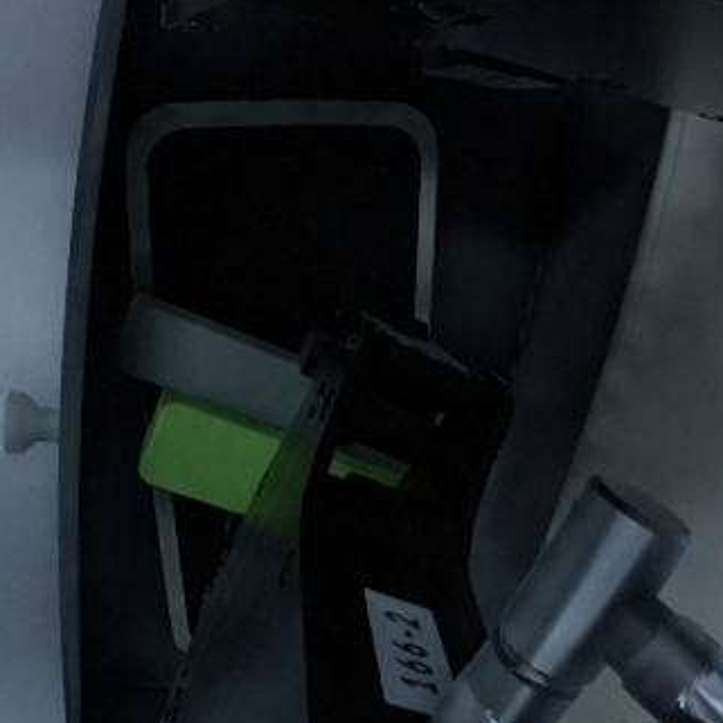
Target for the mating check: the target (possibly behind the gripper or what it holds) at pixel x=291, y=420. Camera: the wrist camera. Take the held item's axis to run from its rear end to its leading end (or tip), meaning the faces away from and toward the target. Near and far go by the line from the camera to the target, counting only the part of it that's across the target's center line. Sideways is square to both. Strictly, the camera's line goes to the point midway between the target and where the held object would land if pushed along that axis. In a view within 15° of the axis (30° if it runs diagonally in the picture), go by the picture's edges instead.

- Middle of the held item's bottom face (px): (300, 434)
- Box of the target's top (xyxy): [121, 103, 443, 666]
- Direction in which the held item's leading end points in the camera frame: [-0.15, -0.40, 0.90]
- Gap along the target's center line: 7 mm
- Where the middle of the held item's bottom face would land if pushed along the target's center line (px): (293, 422)

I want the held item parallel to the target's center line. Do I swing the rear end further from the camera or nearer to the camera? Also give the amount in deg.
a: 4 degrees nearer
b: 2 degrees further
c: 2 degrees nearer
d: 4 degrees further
d

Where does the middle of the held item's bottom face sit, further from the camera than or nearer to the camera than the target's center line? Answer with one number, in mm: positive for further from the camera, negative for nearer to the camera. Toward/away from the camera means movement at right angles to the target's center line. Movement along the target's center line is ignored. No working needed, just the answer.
1

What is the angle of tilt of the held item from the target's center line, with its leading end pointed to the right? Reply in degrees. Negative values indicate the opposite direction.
4
